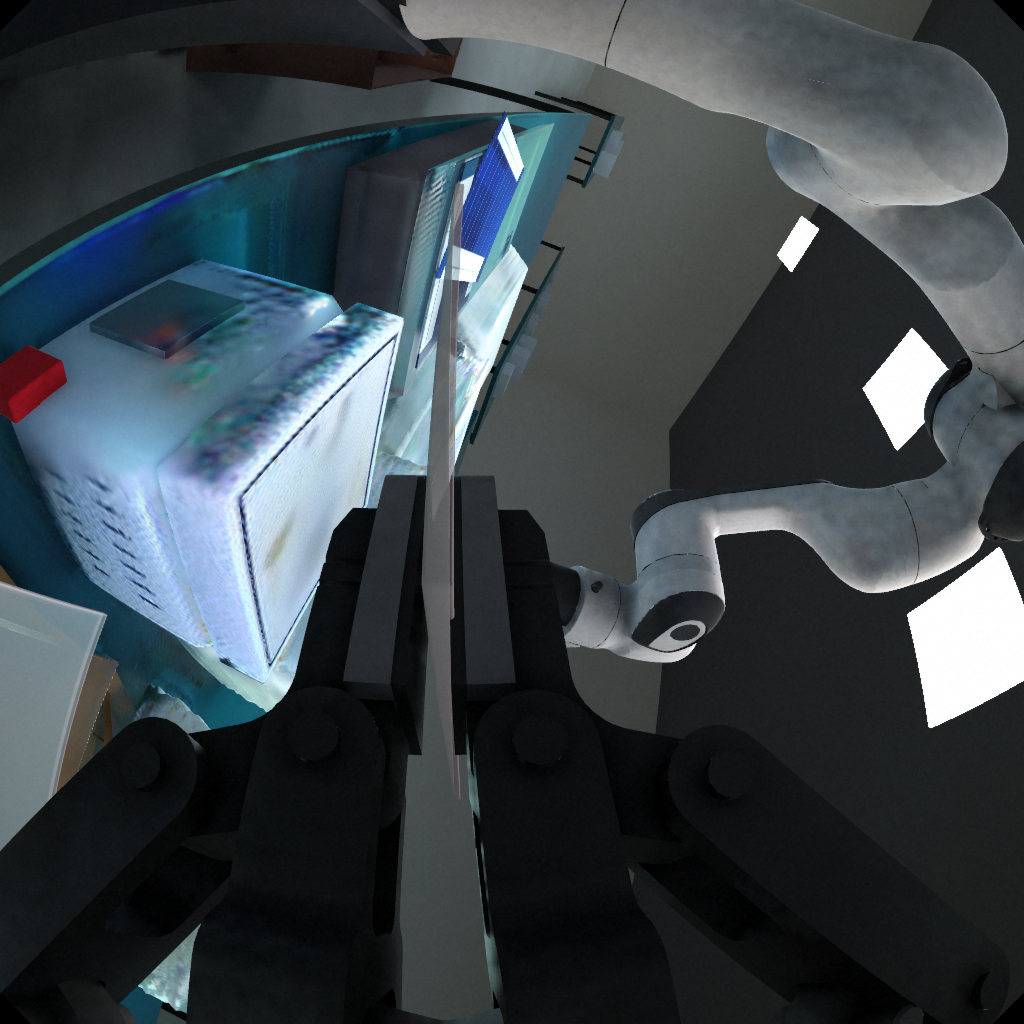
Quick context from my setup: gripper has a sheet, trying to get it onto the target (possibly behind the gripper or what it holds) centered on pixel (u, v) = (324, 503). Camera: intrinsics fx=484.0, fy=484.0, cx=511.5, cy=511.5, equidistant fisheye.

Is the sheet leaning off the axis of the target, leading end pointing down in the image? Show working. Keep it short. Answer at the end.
Leading end at (445, 546)
10 mm back along its center line: (471, 546)
If it were straight, that would be at (469, 555)
The difference has a component of 9.5 px up in the image
At about 2.57 px/mm, that's 9.5 / 2.57 = 3.7 mm
Its rear end leans asin(3.7 / 10) = 22° that way, so its leading end points down in the image
Final answer: Yes

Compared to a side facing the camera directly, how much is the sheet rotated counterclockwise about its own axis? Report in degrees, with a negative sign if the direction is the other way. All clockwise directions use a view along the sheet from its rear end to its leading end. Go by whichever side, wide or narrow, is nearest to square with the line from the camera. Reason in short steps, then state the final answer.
Across its leading end, its midline runs from (448, 768) to (449, 409)
Square to the camera, that would run from (450, 750) to (449, 342)
So it's rolled about 35° clockwise
Final answer: -35

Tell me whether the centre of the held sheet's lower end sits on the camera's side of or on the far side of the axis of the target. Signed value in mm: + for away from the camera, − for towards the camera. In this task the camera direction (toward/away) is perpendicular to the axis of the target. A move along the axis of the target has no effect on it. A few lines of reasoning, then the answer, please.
Leading end at (445, 546), target at (324, 503)
Gap along the axis ≈ 56.6 mm
Pushed straight on, it lands at (315, 492)
Its miss has a component of 12.1 px towards the camera
Scale that way ≈ 0.7 px/mm
Offset = 12.1 / 0.7 = 17.3 mm
Final answer: -17.3

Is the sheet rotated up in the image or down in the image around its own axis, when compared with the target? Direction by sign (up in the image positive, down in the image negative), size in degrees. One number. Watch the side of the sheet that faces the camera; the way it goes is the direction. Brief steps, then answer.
Across its leading end, its midline runs from (448, 768) to (449, 409)
Matched to the target, that would run from (447, 762) to (448, 421)
So it's rolled about 6° down in the image
Final answer: -6

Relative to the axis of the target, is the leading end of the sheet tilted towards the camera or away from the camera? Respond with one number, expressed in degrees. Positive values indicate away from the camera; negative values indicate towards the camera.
0
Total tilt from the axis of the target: 22 degrees
